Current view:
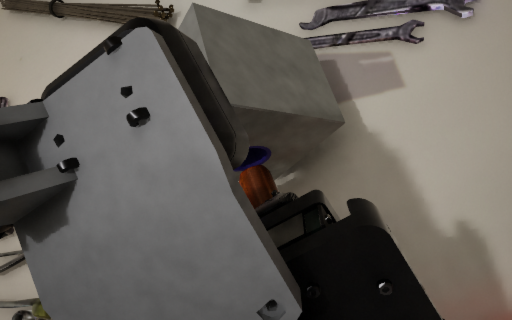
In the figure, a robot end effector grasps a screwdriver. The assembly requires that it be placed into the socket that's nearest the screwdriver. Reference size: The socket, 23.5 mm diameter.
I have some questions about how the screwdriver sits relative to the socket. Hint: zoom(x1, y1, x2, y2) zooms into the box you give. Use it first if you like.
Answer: zoom(190, 120, 290, 220)
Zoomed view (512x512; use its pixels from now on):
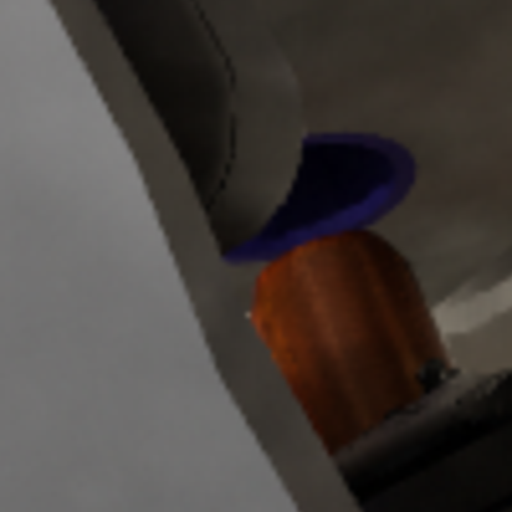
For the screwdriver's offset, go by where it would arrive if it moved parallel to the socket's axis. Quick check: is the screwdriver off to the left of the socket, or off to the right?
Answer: It's off to the right.
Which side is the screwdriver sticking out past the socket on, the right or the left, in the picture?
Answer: right
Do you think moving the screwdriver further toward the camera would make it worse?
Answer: No
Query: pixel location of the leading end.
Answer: (318, 267)
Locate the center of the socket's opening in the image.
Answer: (287, 201)
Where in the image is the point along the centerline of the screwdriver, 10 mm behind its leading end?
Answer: (354, 350)
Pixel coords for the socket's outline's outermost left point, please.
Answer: (176, 233)
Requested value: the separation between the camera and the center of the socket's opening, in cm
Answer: 20.1 cm
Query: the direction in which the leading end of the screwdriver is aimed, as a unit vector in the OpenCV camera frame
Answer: [-0.36, -0.83, 0.42]
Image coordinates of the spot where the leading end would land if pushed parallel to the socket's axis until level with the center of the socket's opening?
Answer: (303, 215)
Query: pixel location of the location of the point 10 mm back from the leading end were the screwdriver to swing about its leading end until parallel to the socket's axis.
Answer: (343, 354)
